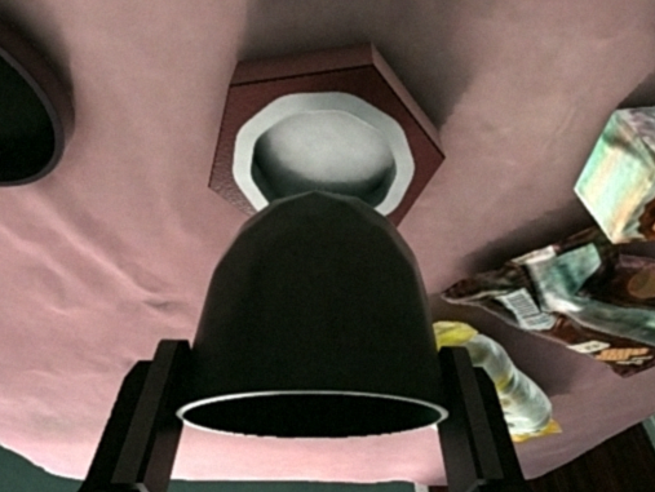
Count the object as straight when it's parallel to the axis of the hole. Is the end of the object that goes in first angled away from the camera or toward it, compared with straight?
toward

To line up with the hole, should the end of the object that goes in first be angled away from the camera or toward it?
away

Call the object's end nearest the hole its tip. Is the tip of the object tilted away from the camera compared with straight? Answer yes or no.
no

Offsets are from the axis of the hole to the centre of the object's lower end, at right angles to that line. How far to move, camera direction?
1 mm toward the camera.

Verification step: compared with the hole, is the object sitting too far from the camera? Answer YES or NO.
YES

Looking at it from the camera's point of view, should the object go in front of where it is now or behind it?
front
